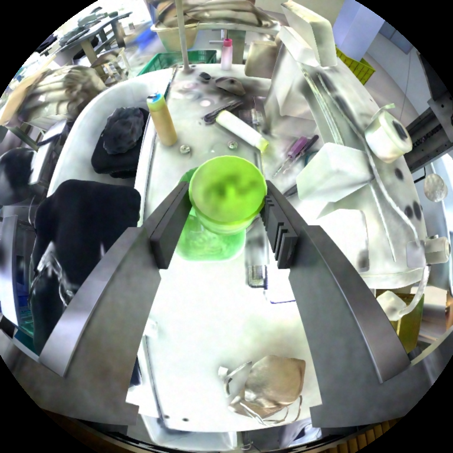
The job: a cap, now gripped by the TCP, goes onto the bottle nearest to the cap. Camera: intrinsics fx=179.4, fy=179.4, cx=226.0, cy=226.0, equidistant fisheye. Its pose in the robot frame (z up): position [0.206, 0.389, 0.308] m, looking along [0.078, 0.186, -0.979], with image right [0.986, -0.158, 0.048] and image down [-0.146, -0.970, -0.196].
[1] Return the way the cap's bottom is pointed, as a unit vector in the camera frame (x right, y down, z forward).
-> [0.02, 0.17, 0.99]
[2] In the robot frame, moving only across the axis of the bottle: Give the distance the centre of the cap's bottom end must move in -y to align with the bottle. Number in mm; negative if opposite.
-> -17
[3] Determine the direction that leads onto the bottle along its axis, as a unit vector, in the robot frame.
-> [0.00, 0.00, -1.00]
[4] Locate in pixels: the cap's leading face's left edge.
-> (194, 208)
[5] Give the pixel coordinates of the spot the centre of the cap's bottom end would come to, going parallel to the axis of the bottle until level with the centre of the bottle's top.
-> (225, 207)
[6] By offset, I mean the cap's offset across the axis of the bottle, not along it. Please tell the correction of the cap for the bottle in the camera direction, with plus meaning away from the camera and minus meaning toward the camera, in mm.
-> +16 mm
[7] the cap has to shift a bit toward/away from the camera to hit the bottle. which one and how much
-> away, 16 mm
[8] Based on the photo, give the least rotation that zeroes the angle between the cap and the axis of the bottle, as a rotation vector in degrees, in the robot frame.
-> [-1, 4, 0]
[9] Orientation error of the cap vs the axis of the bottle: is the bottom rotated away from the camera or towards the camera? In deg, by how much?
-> away, 1°
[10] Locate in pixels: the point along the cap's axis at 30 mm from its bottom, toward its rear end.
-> (224, 185)
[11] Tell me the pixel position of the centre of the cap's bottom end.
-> (225, 205)
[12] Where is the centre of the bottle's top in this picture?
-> (200, 185)
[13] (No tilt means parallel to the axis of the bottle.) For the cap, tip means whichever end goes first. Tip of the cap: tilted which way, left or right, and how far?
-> 4° to the right
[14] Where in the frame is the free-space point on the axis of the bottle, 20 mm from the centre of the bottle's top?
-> (197, 170)
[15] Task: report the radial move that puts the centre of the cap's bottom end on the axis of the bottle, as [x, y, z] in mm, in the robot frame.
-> [-13.6, 16.9, 0.0]
